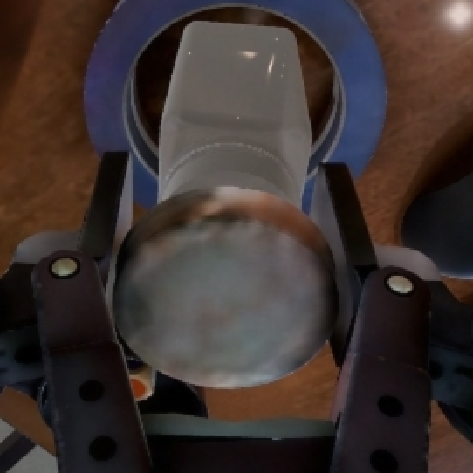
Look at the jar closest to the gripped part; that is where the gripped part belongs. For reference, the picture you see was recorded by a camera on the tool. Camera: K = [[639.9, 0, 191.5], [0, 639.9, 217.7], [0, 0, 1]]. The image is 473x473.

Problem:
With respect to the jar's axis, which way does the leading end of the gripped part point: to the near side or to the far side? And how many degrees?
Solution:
Far side, 1 degree

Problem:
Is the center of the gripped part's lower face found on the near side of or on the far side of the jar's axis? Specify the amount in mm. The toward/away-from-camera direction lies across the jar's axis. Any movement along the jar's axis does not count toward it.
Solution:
Near side, 11.3 mm

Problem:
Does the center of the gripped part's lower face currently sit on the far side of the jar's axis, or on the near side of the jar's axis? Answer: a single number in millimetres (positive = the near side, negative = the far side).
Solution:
+11.3
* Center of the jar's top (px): [228, 231]
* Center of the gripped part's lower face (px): [224, 278]
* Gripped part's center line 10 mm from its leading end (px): [223, 310]
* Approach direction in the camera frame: [0.07, -0.57, 0.82]
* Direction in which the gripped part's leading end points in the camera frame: [0.06, -0.56, 0.83]
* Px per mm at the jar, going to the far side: 3.1
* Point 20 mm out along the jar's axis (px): [226, 282]
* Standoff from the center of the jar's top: 32.2 mm
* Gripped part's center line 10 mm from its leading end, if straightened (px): [222, 311]
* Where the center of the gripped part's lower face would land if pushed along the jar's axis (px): [228, 195]
